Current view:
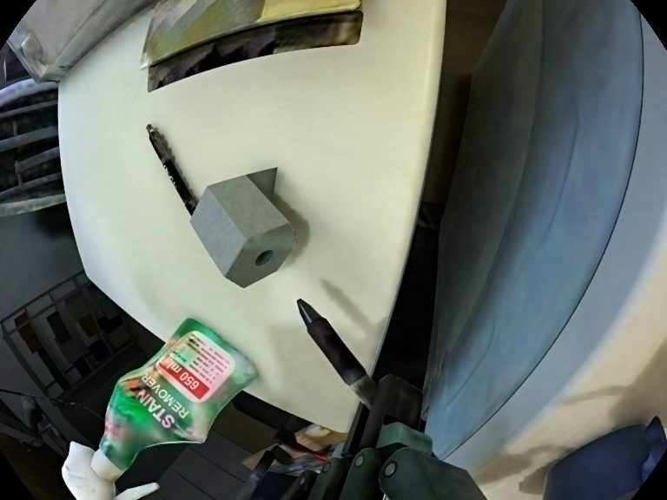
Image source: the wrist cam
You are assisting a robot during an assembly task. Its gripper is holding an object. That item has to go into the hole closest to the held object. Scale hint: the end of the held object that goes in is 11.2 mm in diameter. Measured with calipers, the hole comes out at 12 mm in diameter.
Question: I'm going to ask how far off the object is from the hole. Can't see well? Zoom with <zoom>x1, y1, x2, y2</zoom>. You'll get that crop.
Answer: <zoom>210, 230, 350, 370</zoom>
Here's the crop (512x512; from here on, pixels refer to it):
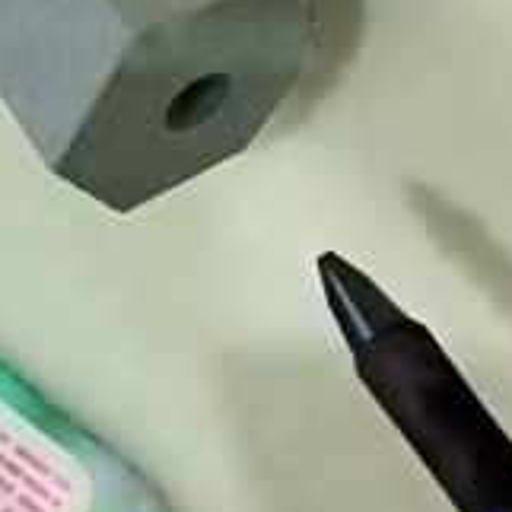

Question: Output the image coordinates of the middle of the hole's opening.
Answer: (198, 102)

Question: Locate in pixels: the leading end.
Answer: (324, 256)

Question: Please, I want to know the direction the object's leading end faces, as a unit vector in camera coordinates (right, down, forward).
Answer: [-0.58, -0.70, 0.41]

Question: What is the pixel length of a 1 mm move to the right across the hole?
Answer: 6.8

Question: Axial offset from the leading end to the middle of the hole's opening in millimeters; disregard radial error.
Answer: 30.2 mm

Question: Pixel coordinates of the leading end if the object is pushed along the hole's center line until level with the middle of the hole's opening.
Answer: (198, 103)

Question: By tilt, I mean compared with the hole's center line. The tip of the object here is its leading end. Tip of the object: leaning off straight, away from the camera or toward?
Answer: Away

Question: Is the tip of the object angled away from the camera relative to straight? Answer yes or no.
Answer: yes

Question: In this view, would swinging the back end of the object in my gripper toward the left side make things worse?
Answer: Yes

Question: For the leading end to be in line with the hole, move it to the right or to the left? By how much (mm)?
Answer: Right, 0.1 mm

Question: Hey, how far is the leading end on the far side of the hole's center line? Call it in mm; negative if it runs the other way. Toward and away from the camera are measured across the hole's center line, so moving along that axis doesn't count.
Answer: +0.1

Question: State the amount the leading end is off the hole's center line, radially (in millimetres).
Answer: 0.1 mm
